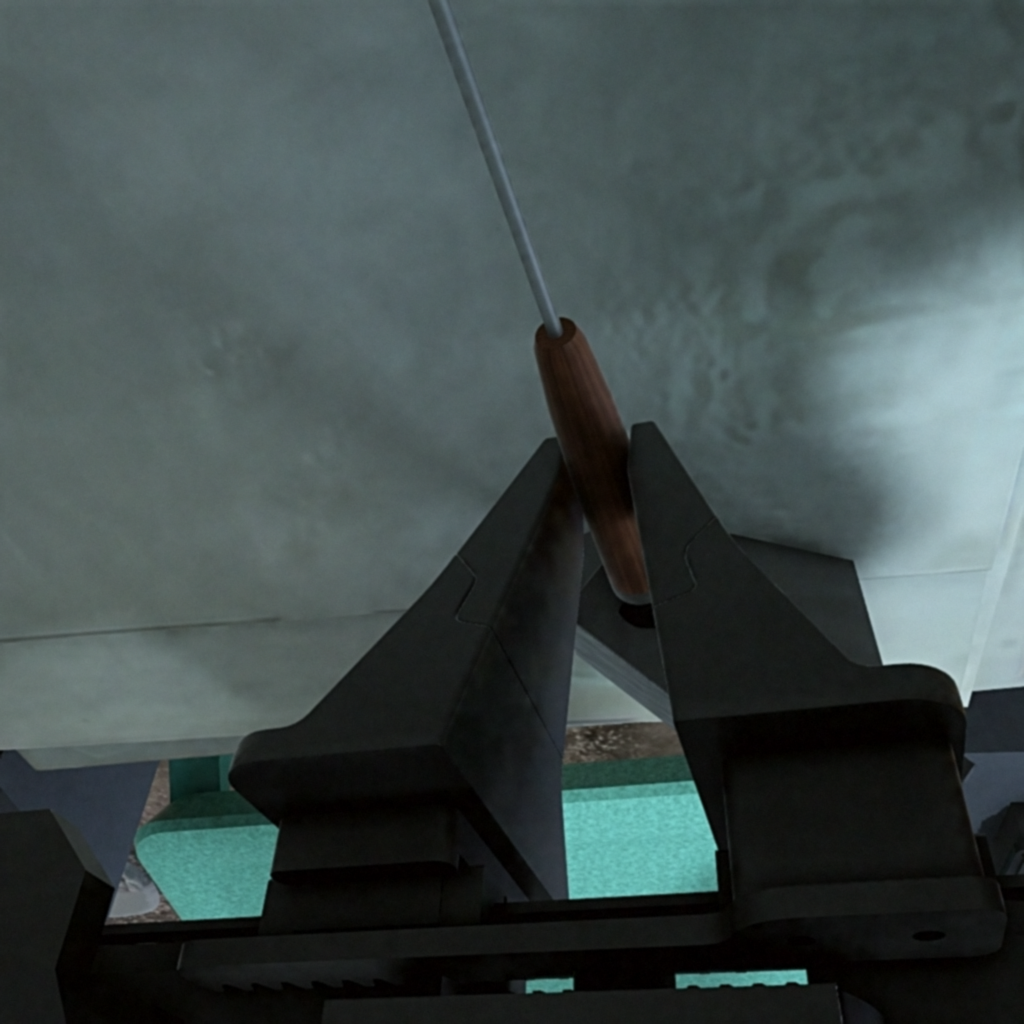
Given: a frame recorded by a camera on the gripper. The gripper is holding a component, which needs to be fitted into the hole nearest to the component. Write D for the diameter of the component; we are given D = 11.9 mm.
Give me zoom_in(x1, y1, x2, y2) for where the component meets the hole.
zoom_in(510, 430, 770, 690)
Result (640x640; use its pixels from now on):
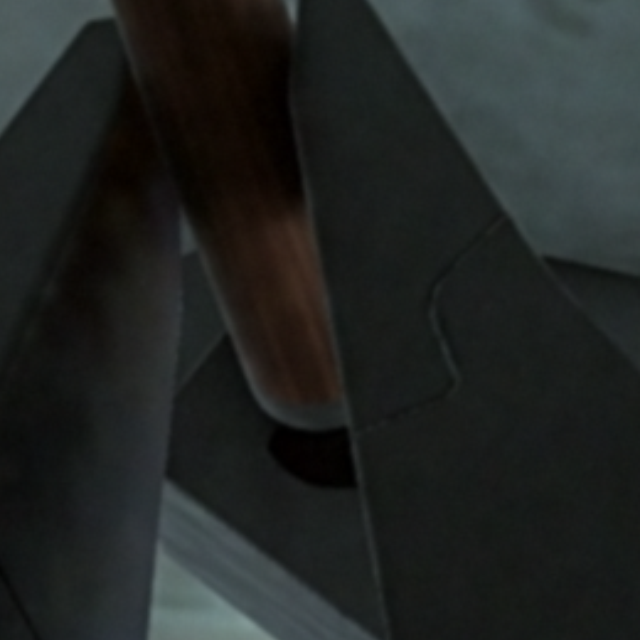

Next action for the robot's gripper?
Tilt the component's back end 9 deg right and 16 deg down in the image, pivoting on its leading end. Shift the component 1 mm right and 1 mm down in the image. Then guide it straight in.

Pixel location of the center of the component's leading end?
(328, 375)

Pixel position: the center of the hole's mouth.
(336, 410)

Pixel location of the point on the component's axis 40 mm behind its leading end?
(221, 73)

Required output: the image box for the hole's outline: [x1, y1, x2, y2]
[256, 334, 416, 488]

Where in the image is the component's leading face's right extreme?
(400, 367)

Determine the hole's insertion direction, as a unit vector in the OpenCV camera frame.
[0.12, 0.31, 0.94]

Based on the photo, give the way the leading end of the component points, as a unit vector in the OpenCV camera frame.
[0.28, 0.56, 0.78]

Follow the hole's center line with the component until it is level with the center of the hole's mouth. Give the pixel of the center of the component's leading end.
(328, 392)

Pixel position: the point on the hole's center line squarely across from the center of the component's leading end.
(336, 394)

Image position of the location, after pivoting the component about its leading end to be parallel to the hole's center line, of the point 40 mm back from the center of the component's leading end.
(326, 220)
